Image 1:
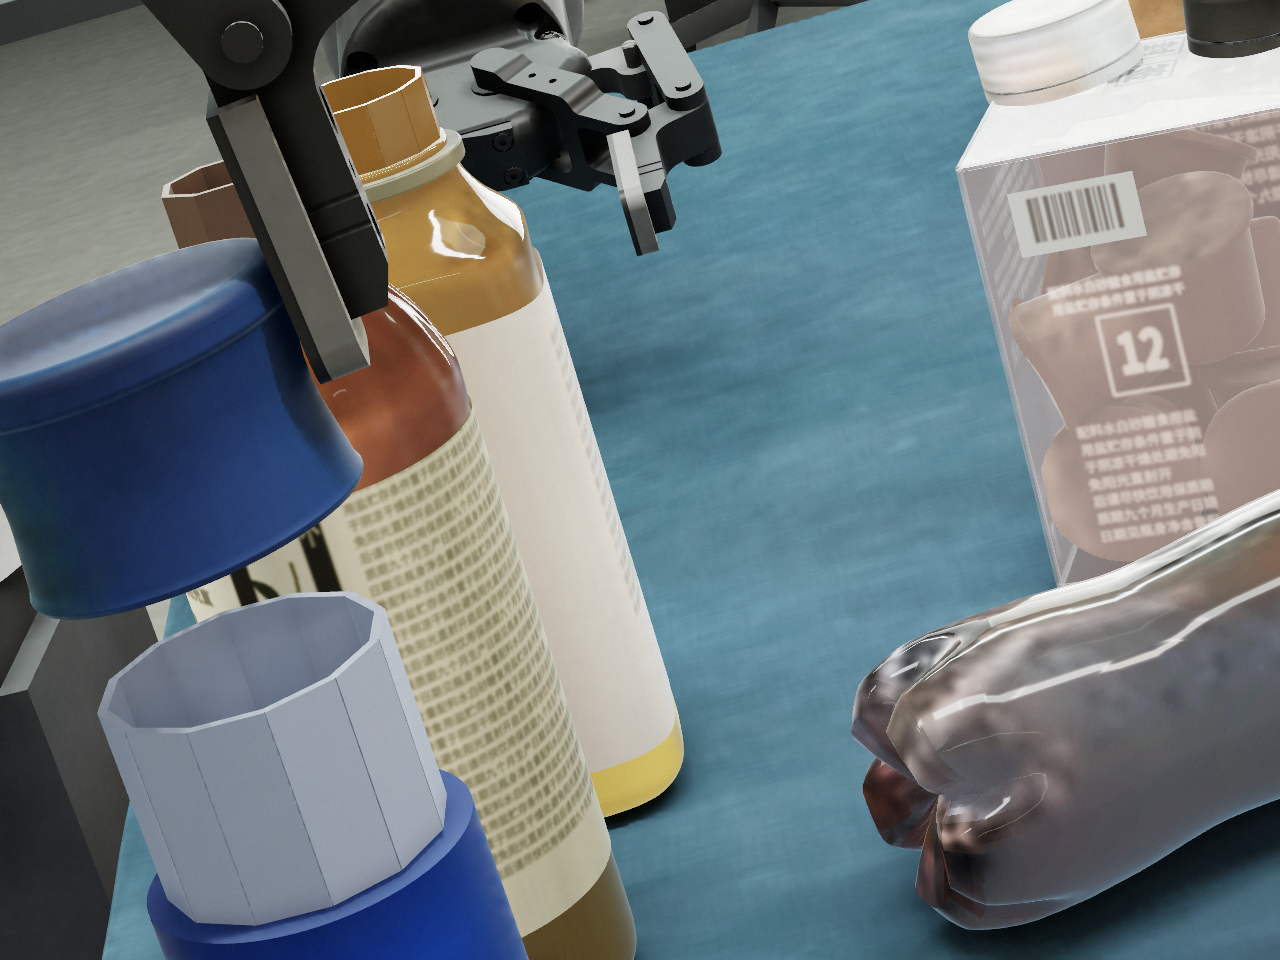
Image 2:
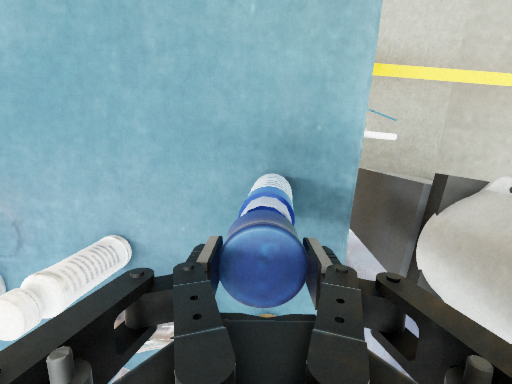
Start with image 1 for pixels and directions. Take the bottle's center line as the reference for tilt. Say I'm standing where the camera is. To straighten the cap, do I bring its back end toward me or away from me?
Toward

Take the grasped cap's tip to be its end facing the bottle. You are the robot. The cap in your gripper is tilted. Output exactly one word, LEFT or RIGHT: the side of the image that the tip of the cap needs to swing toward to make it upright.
LEFT

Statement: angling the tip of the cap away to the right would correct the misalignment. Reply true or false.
false

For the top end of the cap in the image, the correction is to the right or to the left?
right

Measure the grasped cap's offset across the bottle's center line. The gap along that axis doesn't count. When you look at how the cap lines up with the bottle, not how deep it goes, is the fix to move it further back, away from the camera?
No

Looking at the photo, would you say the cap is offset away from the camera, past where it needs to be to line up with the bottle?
Yes
